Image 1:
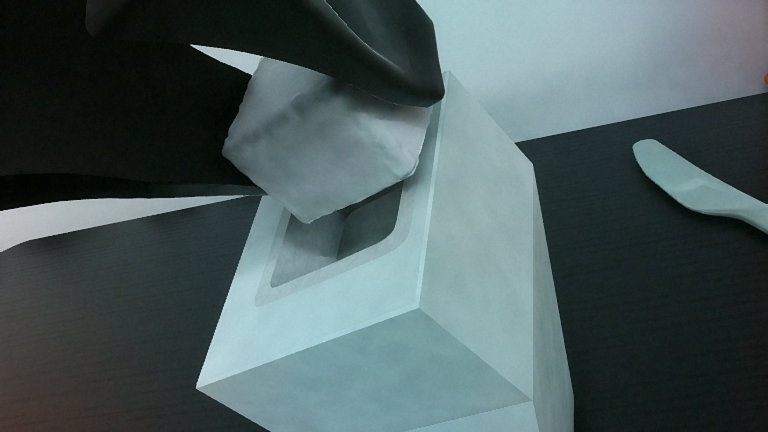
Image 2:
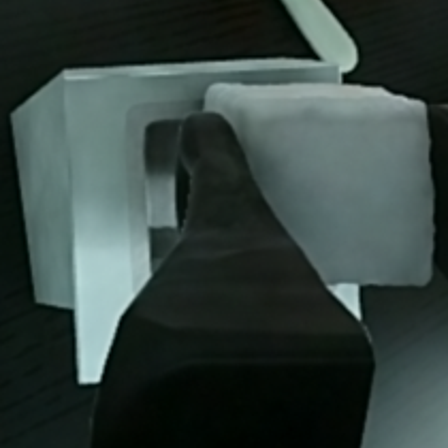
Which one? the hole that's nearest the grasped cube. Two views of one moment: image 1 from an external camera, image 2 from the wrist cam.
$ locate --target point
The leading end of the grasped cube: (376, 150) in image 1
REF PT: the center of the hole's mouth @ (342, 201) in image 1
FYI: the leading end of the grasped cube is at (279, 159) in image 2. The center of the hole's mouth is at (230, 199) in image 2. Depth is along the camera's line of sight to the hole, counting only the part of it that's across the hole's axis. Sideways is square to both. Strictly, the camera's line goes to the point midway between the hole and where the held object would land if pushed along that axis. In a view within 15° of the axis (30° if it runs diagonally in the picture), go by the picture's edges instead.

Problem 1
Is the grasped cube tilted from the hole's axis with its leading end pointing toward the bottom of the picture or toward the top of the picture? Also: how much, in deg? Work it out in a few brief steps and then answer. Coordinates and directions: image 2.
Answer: Leading end at (279, 159)
20 mm back along its center line: (317, 180)
If it were straight, that would be at (318, 181)
The difference has a component of 0.8 px toward the top of the picture
At about 5.62 px/mm, that's 0.8 / 5.62 = 0.1 mm
Its rear end leans asin(0.1 / 20) = 0° that way
Answer: 0°
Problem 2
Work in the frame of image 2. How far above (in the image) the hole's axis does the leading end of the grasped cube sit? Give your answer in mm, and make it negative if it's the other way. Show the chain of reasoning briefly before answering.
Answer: Leading end at (279, 159), hole at (230, 199)
Gap along the axis ≈ 2.2 mm
Pushed straight in, it lands at (275, 157)
Its miss has a component of 41.5 px toward the top of the picture
Scale that way ≈ 4.67 px/mm
Offset = 41.5 / 4.67 = 8.9 mm
Answer: 8.9
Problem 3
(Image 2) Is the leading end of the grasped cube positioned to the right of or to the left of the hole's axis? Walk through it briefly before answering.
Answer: Leading end at (279, 159), hole at (230, 199)
Gap along the axis ≈ 2.2 mm
Pushed straight in, it lands at (275, 157)
Its miss has a component of 46.0 px to the right
Scale that way ≈ 4.59 px/mm
Offset = 46.0 / 4.59 = 10.0 mm
Answer: right
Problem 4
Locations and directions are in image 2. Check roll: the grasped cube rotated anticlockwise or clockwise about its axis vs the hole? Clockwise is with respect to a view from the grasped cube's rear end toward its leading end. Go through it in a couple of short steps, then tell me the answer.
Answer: Across its leading end, its midline runs from (278, 82) to (280, 238)
Matched to the hole, that would run from (273, 82) to (285, 237)
So it's rolled about 3° clockwise
Answer: clockwise
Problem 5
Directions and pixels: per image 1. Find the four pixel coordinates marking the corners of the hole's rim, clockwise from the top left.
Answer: (302, 176), (415, 112), (394, 235), (266, 292)
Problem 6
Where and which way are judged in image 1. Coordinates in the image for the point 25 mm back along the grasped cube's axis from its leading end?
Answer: (294, 73)
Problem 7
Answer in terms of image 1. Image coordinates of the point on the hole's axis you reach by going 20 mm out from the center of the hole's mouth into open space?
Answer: (276, 145)
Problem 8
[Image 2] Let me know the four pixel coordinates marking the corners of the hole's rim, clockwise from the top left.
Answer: (141, 119), (308, 110), (321, 280), (151, 289)
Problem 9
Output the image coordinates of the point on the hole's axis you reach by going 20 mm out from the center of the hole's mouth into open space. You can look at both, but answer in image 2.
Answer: (260, 227)
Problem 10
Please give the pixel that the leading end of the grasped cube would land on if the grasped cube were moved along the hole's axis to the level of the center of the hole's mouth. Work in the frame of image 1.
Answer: (383, 156)
